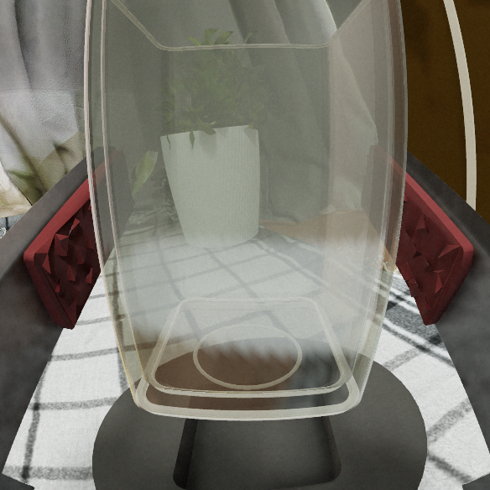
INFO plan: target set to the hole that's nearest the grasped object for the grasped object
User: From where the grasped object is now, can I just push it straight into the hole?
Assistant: No. Swing the grasped object's top 6° left, pivoting on its leading end. Shift the grasped object 0.8 mm left and 4.2 mm away from the camera. Then slide it straight in.

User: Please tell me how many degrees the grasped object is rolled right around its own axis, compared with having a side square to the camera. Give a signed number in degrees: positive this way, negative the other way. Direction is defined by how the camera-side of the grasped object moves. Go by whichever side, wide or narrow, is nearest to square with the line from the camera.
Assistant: 0
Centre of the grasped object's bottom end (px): (247, 354)
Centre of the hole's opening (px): (255, 429)
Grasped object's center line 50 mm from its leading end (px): (246, 182)
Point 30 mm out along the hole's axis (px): (248, 379)
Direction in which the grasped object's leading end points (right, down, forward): [0.02, 1.00, 0.08]
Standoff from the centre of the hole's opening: 44.7 mm
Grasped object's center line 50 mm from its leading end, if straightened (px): (226, 184)
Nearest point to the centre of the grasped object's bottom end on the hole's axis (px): (243, 346)
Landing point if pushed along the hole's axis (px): (259, 437)
